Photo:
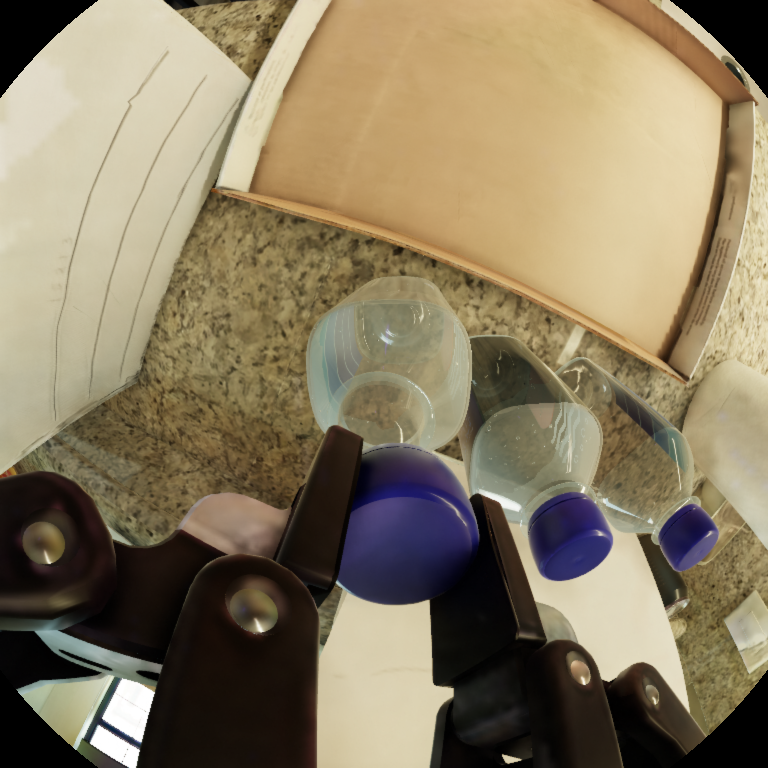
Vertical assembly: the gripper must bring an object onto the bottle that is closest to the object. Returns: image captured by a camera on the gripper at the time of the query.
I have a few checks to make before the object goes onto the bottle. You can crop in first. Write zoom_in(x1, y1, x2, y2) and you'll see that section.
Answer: zoom_in(190, 320, 500, 630)
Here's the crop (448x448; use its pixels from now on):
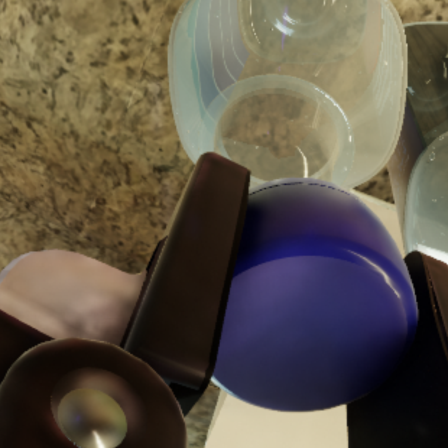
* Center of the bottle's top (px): [265, 200]
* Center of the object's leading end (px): [296, 257]
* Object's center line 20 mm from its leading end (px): [303, 335]
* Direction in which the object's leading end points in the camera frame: [-0.01, -0.18, 0.98]
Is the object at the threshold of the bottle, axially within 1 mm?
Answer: No
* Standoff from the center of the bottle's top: 10.8 mm
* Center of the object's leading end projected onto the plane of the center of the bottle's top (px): [299, 216]
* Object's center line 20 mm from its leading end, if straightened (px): [286, 357]
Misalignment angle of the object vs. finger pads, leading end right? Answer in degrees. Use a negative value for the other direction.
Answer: 0
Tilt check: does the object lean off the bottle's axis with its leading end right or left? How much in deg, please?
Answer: Left, 4°
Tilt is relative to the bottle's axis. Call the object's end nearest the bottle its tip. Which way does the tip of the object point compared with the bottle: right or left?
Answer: Left
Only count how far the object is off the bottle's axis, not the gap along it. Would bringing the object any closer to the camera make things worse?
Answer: No
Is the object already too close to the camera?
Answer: No
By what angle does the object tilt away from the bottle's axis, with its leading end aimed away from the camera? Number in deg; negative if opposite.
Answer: 13
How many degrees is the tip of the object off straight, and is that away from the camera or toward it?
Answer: 13°, away from the camera
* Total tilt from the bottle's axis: 14°
